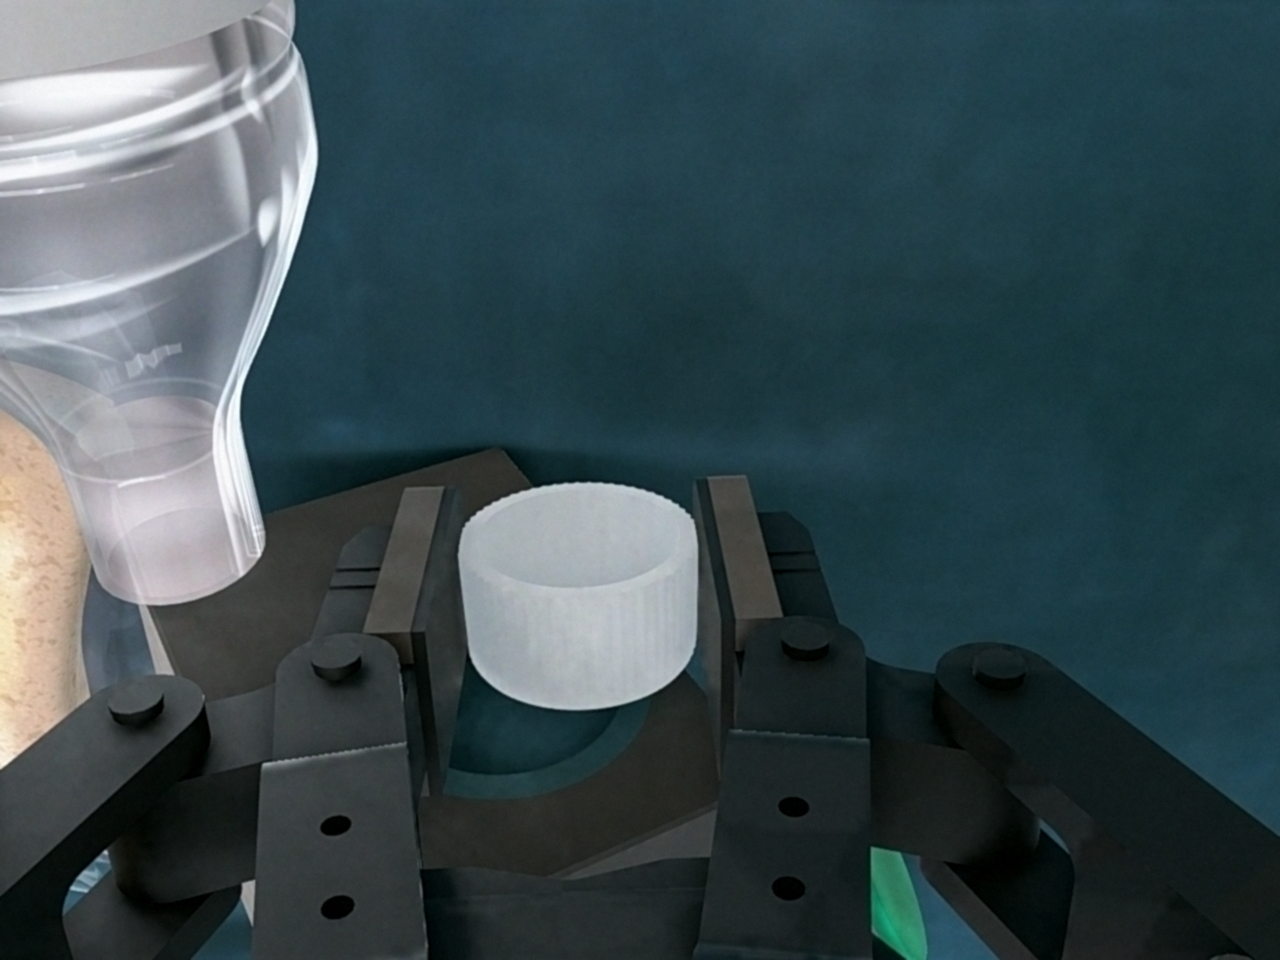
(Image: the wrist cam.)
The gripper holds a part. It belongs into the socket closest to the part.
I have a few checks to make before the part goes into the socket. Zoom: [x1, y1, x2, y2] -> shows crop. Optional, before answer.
[340, 260, 1040, 960]
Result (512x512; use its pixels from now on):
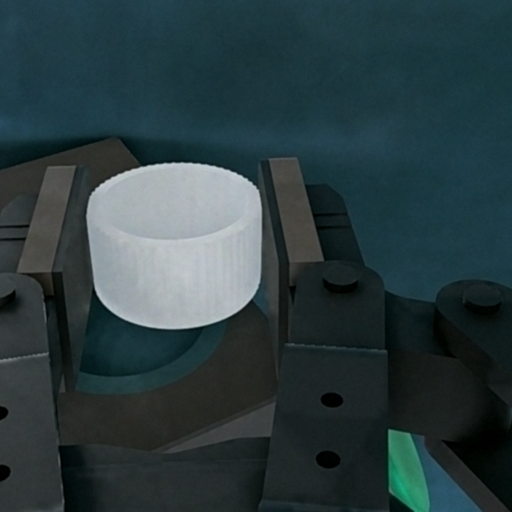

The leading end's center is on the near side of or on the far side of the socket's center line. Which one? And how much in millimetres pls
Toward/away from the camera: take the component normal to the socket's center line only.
Near side, 3 mm

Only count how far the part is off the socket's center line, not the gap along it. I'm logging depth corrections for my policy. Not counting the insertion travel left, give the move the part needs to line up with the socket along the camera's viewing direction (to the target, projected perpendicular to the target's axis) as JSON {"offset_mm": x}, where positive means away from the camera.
{"offset_mm": 3}

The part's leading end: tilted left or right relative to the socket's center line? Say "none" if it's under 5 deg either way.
none

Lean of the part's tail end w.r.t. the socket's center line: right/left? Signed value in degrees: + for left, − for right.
+1.6

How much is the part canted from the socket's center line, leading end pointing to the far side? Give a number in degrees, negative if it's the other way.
-9.9
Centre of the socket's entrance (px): (119, 309)
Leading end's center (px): (177, 284)
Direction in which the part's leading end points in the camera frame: [0.02, 0.90, 0.44]
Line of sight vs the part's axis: 56.5 deg

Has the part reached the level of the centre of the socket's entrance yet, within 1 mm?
No
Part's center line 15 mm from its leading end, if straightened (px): (177, 221)
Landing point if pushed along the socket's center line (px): (177, 319)
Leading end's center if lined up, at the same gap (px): (118, 274)
